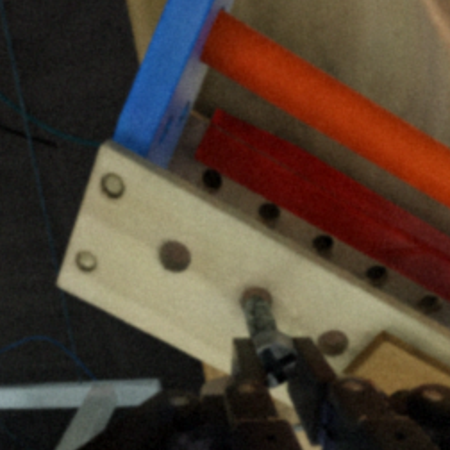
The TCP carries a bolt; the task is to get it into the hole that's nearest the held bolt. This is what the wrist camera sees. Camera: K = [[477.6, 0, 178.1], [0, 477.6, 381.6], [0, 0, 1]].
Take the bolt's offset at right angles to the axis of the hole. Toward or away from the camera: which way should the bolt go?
Away from the camera
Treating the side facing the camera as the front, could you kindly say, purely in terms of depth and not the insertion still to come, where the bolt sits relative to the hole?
In front of it
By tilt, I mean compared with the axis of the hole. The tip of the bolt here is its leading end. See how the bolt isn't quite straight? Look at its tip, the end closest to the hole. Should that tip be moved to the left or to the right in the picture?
Right
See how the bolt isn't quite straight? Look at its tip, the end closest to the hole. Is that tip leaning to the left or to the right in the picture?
Left
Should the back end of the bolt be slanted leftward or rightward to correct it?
It should be slanted leftward.
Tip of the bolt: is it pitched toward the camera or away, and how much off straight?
Away, 5°
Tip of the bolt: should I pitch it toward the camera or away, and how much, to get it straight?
Toward, 5°
